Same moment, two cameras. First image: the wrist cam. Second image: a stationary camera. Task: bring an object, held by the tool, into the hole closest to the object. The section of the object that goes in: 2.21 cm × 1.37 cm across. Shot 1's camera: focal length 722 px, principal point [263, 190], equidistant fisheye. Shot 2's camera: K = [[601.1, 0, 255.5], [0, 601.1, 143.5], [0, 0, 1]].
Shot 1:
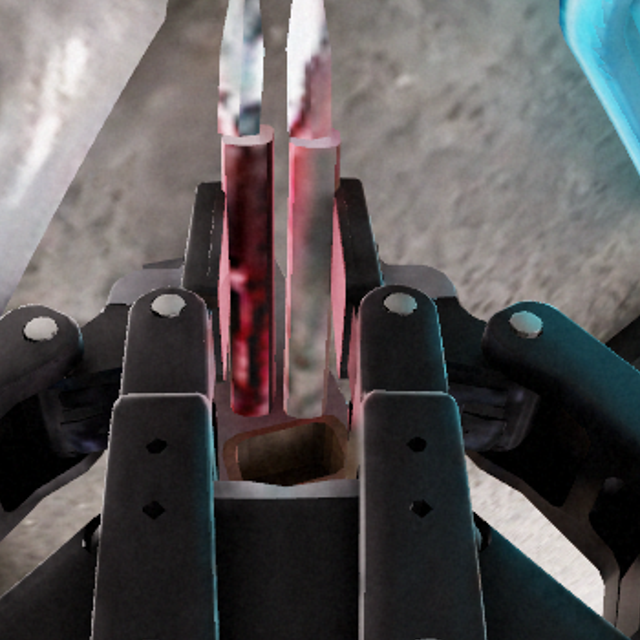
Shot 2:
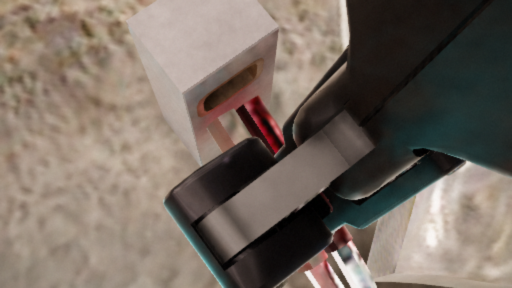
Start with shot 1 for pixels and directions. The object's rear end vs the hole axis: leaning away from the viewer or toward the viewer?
Away
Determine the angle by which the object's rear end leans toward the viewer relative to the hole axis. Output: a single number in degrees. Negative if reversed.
-12
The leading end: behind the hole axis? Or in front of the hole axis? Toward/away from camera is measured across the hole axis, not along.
Behind
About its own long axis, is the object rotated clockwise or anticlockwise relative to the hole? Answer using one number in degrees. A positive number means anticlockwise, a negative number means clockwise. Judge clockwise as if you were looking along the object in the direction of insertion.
-18
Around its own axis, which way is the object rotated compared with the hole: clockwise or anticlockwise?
Clockwise
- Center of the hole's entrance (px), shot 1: [290, 456]
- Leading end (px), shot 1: [279, 399]
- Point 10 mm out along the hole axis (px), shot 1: [291, 429]
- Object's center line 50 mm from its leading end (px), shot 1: [281, 199]
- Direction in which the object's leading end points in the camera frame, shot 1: [0.00, 0.93, 0.37]
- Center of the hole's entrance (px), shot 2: [230, 88]
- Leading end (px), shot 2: [232, 111]
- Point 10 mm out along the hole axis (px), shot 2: [247, 109]
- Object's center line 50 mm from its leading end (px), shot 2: [305, 224]
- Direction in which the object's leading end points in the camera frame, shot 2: [-0.54, -0.84, 0.03]
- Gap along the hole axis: 3 mm
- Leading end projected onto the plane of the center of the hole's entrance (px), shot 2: [227, 105]
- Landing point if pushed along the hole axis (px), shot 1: [279, 407]
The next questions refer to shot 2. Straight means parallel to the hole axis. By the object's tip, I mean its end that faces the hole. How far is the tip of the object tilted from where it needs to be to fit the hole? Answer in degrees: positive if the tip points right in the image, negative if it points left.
+6°
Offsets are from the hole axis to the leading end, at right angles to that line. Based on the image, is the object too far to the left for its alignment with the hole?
Yes
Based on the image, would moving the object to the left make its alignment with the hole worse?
Yes
